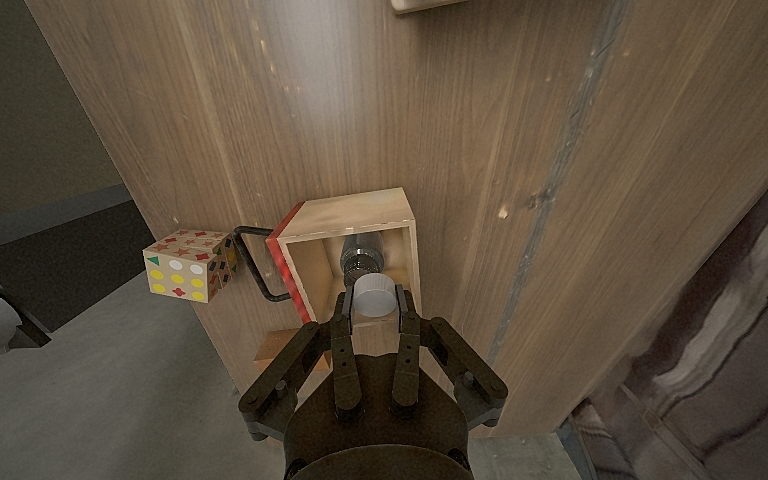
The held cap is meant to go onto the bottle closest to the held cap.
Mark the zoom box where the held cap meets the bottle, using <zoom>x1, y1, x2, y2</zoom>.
<zoom>320, 210, 440, 330</zoom>
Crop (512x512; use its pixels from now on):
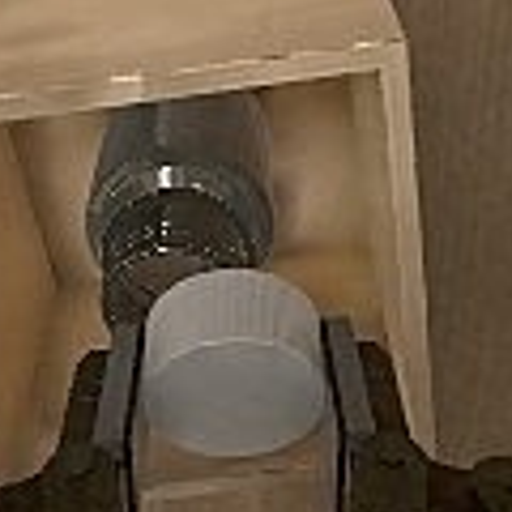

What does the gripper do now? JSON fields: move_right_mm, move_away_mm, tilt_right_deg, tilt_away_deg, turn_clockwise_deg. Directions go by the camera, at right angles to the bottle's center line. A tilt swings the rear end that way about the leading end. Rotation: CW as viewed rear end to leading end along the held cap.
{"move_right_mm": -12.6, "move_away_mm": 0.4, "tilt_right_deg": -1, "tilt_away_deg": -8, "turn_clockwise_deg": 0}

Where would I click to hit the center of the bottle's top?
(175,308)

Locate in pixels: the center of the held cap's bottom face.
(233,330)

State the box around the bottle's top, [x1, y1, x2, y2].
[99, 246, 250, 364]

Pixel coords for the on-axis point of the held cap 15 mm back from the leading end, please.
(234,388)

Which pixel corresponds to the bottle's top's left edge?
(98,306)

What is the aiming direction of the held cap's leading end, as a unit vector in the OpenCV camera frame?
[-0.05, -0.60, 0.80]

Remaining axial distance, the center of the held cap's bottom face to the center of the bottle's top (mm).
7 mm

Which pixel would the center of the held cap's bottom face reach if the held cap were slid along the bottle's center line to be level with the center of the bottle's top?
(233,307)

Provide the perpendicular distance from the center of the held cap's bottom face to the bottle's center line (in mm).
13 mm
